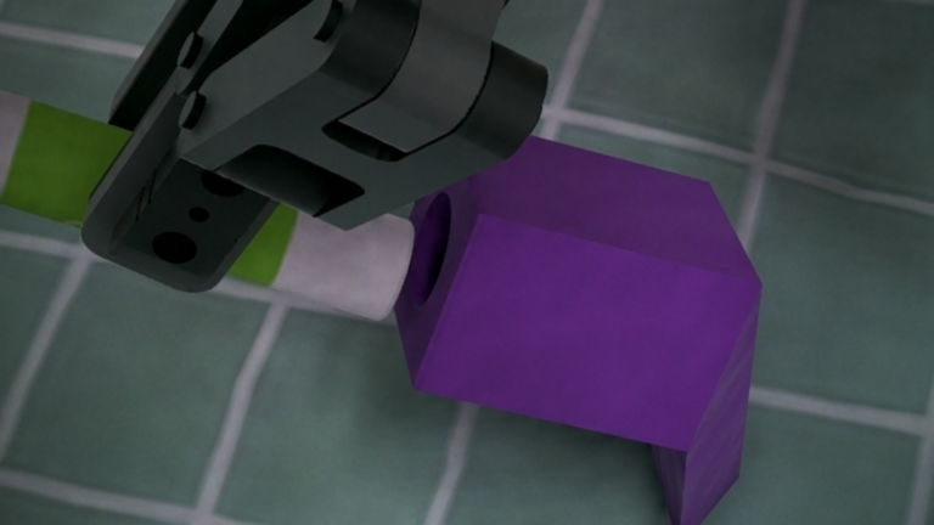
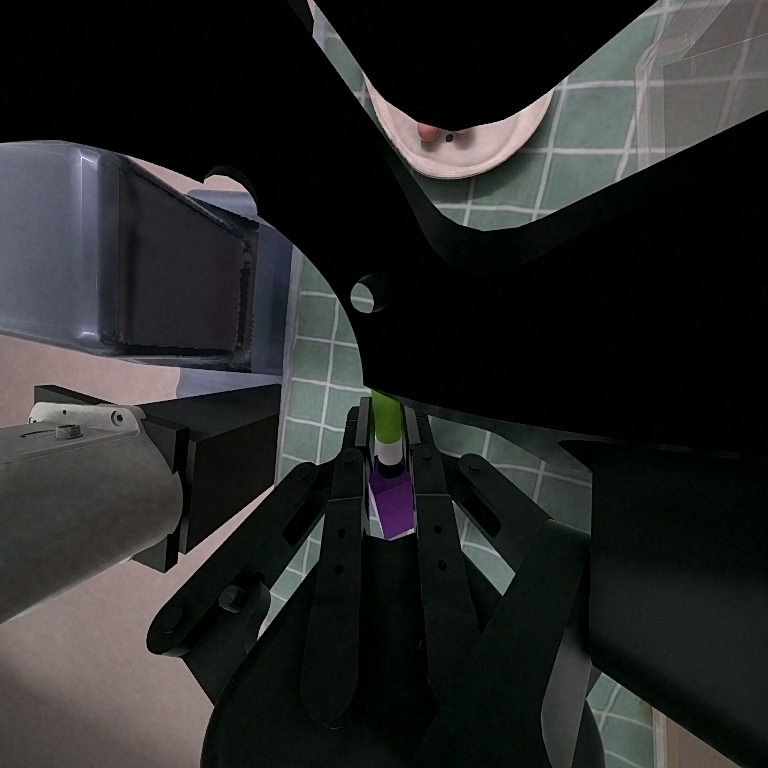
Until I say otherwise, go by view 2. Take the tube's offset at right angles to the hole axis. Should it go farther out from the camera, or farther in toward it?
Farther in toward the camera, 6 mm.

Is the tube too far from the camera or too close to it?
Too far from the camera, by 6 mm.

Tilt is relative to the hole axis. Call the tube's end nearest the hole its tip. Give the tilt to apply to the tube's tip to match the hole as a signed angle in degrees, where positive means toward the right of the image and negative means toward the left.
+5°
